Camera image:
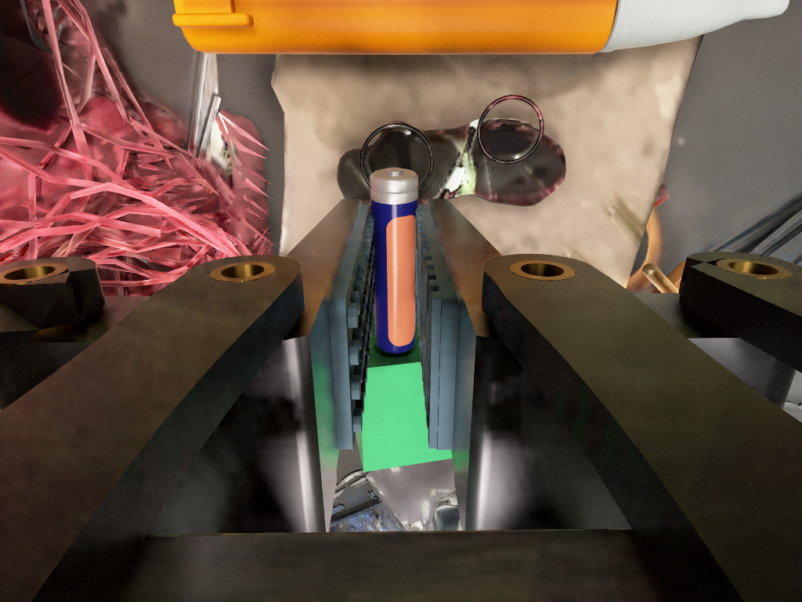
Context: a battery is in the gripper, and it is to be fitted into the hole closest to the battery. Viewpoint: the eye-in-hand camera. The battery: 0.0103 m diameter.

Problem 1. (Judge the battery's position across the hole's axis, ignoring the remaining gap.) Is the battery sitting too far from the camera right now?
No

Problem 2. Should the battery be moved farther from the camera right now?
Yes

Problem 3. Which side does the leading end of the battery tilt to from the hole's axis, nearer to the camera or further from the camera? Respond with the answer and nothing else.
Further
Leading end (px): x=395, y=342
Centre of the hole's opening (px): x=394, y=347
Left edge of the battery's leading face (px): x=375, y=343
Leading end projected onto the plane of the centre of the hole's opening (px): x=395, y=351
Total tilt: 7.7 deg
